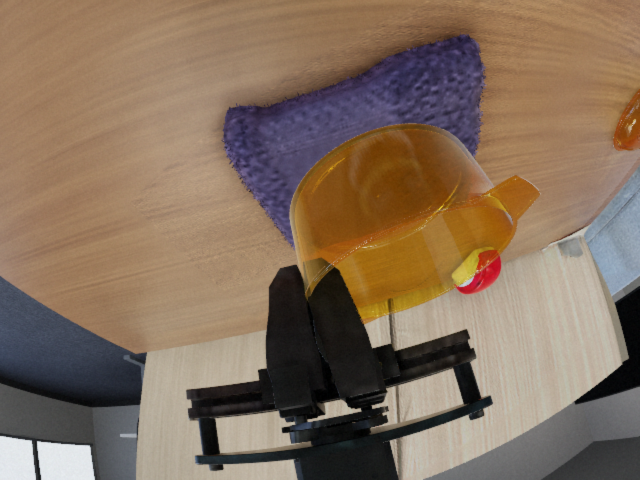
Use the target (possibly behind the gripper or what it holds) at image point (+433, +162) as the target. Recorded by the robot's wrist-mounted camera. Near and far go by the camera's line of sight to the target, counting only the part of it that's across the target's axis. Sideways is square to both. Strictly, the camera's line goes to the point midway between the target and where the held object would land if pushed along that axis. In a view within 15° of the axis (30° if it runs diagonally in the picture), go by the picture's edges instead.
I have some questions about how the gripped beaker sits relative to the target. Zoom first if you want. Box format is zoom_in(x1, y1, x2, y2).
zoom_in(150, 0, 470, 320)
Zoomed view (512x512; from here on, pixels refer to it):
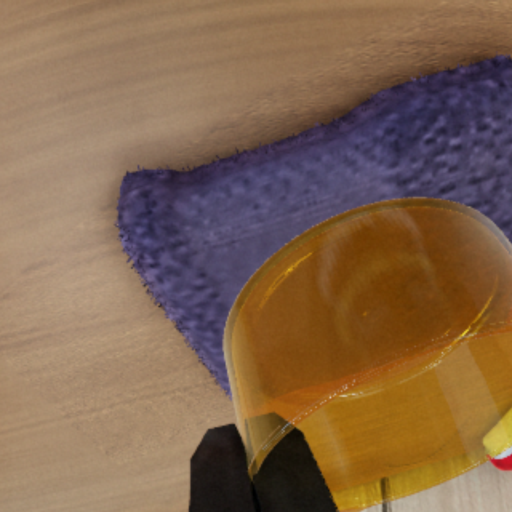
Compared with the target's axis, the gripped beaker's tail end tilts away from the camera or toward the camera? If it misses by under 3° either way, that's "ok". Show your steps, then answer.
Leading end at (371, 313)
30 mm back along its center line: (414, 410)
If it were straight, that would be at (414, 408)
The difference has a component of 0.8 px away from the camera
At about 1.74 px/mm, that's 0.8 / 1.74 = 0.5 mm
Its tail end leans asin(0.5 / 30) = 1° that way, so its leading end points toward the camera
Answer: ok
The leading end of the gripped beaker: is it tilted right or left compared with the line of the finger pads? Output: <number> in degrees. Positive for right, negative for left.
-3
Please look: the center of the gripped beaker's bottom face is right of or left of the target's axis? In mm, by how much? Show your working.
Leading end at (371, 313), target at (453, 259)
Gap along the axis ≈ 7.3 mm
Pushed straight on, it lands at (362, 293)
Its miss has a component of 96.5 px left
Scale that way ≈ 3.58 px/mm
Offset = 96.5 / 3.58 = 27.0 mm
Answer: left, 27.0 mm
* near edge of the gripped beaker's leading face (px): (303, 226)
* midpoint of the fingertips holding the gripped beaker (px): (250, 437)
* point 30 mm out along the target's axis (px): (504, 343)
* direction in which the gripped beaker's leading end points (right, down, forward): [-0.24, -0.83, 0.51]
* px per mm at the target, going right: 3.5
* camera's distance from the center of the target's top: 14.7 cm
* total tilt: 1°
